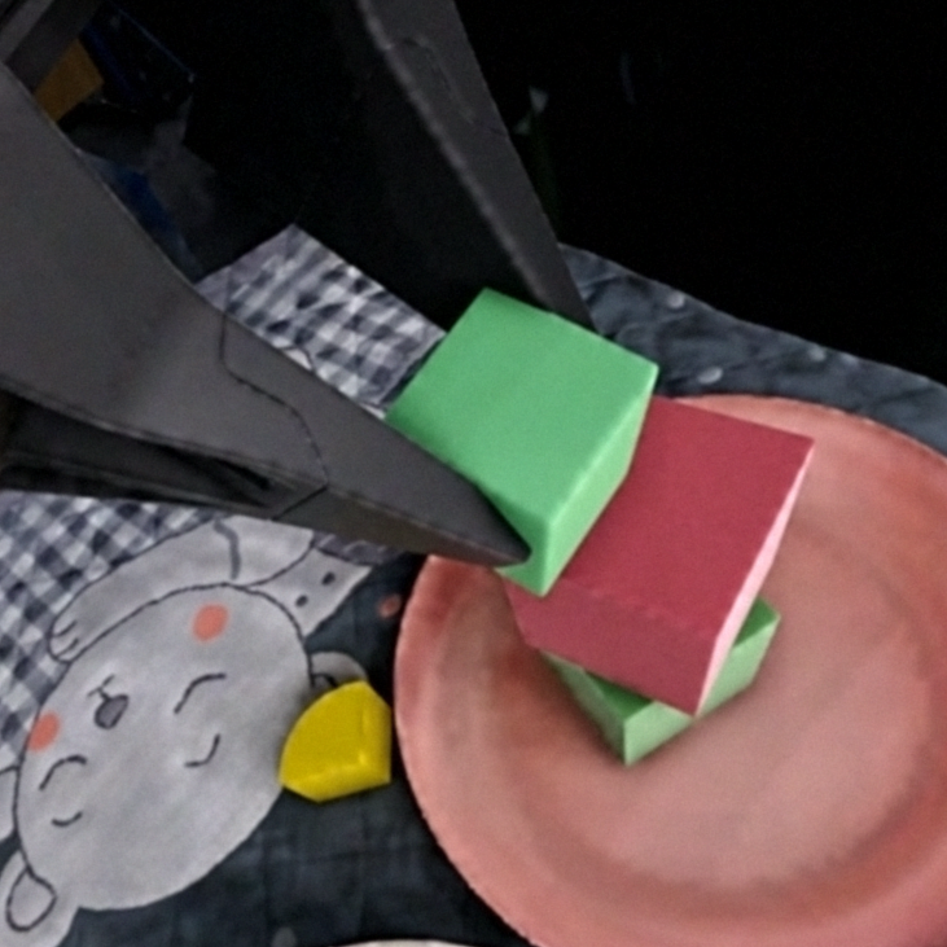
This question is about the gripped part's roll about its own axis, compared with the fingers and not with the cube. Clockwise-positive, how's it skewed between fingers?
+10.2°

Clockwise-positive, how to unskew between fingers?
-10.2°

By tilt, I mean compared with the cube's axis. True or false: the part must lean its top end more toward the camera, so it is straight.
False

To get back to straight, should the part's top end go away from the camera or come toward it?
Away

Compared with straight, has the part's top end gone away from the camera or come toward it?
Toward

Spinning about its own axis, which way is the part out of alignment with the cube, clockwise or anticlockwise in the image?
It's out clockwise.

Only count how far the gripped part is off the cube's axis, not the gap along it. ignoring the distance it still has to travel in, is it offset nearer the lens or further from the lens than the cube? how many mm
nearer the lens, 11.7 mm

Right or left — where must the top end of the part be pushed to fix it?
It must be pushed to the left.

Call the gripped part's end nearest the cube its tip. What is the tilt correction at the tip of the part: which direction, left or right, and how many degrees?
Right, 8.6°

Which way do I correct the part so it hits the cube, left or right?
right

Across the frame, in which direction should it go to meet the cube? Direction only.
right

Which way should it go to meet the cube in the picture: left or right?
Right
